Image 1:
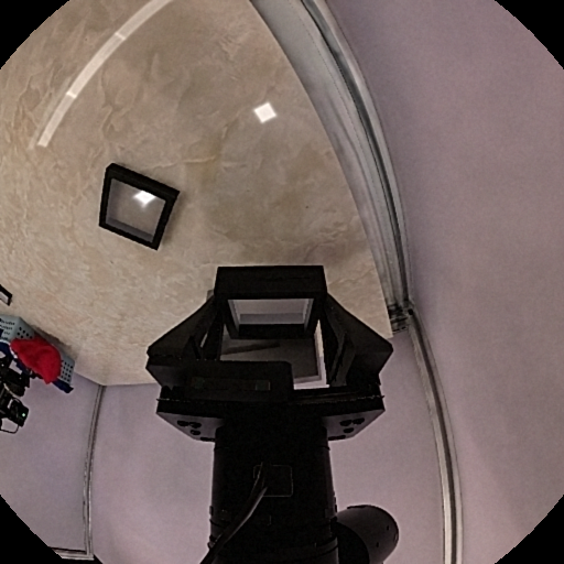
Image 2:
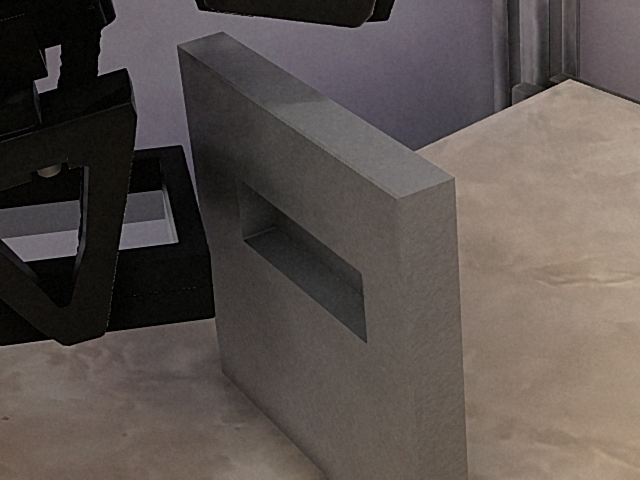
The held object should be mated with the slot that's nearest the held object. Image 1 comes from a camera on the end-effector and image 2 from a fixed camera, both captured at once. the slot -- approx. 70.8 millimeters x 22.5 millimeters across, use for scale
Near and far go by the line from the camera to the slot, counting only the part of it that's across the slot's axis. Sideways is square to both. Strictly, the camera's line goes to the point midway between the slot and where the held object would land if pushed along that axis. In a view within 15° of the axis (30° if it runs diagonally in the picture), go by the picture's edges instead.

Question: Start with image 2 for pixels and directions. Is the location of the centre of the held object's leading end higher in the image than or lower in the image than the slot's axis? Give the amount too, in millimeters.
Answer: higher, 17.7 mm
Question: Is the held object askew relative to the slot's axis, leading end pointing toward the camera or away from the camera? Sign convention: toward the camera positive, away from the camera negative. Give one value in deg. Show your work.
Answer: If it were straight, the held object would be seen about 70° from end-on
It's seen about 86° from end-on
Its back end leans 86 - 70 = 16° away from the camera, so its leading end points toward the camera
Answer: +16
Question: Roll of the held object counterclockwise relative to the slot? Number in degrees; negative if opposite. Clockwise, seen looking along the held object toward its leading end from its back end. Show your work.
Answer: Across its leading end, its midline runs from [195, 194] to [201, 258]
Matched to the slot, that would run from [195, 194] to [201, 258]
So it's rolled about 0°
Answer: 0
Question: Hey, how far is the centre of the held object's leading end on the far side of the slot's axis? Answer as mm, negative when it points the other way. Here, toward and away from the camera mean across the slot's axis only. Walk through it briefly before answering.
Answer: Image 2: leading end at [198, 226], slot at [297, 255]
Image 1: leading end at [271, 328], slot at [244, 341]
Let g be the gap along the axis, d the offset away from image 2's camera, and s the offset downward in image 2
s ≈ -17.7 mm
In image 2 it looks 24.5 mm out along the axis: 0.92 g + 0.39 d + 0.01 s = 24.5
In image 1 it looks -23.9 mm across the axis (down is positive): -0.98 d - 0.2 s = -23.9
Solving: g = 15.0 mm, d = 28.0 mm
Answer: +28.0
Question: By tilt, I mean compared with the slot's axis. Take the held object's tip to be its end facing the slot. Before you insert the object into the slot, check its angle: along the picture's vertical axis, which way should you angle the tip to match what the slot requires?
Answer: Up
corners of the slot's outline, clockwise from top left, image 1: [214, 336], [279, 324], [280, 346], [212, 356]
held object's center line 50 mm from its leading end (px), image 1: [270, 296]
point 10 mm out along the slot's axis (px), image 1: [239, 336]
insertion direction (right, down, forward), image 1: [0.32, 0.60, 0.73]
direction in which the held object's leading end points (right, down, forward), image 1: [-0.02, 0.61, 0.79]
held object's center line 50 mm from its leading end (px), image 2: [27, 247]
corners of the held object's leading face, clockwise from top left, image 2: [182, 143], [210, 251], [216, 319], [187, 204]
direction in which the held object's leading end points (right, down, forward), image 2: [0.98, -0.12, 0.14]
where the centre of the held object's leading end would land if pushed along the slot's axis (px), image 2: [242, 210]
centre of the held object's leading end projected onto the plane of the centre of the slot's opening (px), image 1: [277, 336]
